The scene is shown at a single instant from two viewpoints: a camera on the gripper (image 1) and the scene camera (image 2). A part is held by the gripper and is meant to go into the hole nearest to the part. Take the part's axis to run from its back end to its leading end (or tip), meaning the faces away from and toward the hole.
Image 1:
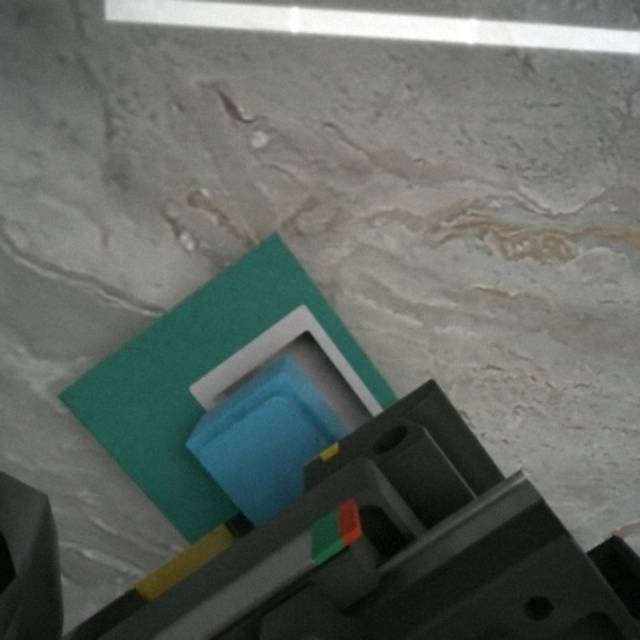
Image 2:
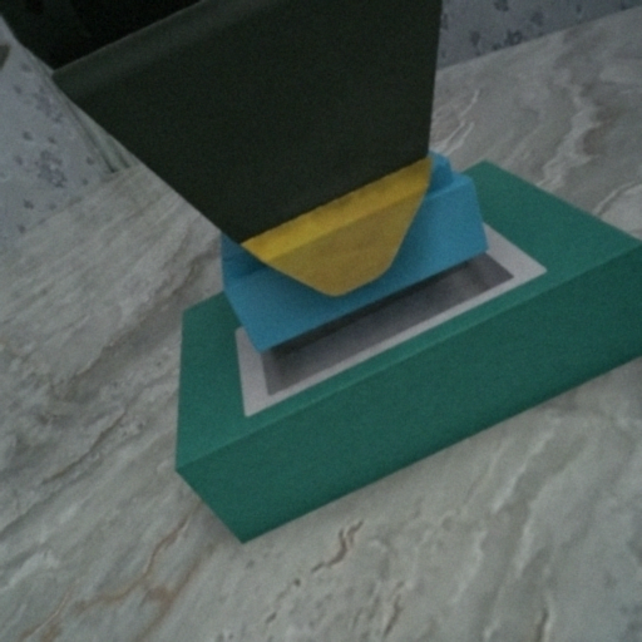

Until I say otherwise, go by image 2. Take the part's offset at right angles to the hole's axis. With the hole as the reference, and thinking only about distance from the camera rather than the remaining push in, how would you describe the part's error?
Further from the camera than the target

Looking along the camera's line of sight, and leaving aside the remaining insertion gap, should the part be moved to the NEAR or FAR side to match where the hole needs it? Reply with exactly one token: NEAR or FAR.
NEAR

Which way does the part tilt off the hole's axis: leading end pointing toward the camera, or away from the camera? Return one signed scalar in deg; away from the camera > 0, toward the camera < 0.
-4

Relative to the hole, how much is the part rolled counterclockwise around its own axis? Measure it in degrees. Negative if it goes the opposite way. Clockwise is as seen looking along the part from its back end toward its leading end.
+1

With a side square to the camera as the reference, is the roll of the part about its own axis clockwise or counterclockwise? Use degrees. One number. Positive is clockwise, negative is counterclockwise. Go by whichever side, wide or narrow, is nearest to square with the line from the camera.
-6
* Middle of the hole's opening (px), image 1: (326, 449)
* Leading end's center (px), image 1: (311, 469)
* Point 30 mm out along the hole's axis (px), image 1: (337, 499)
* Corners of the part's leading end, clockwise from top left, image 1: (200, 417), (287, 352), (418, 518), (333, 576)
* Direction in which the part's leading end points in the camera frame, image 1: [0.00, -0.18, 0.98]
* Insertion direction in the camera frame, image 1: [-0.08, -0.19, 0.98]
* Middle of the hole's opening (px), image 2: (370, 304)
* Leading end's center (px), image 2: (357, 278)
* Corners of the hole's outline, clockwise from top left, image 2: (255, 326), (455, 227), (515, 277), (268, 397)
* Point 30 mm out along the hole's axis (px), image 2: (327, 209)
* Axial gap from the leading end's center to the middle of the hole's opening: 5.7 mm
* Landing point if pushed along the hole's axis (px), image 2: (364, 294)
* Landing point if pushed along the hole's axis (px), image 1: (310, 460)
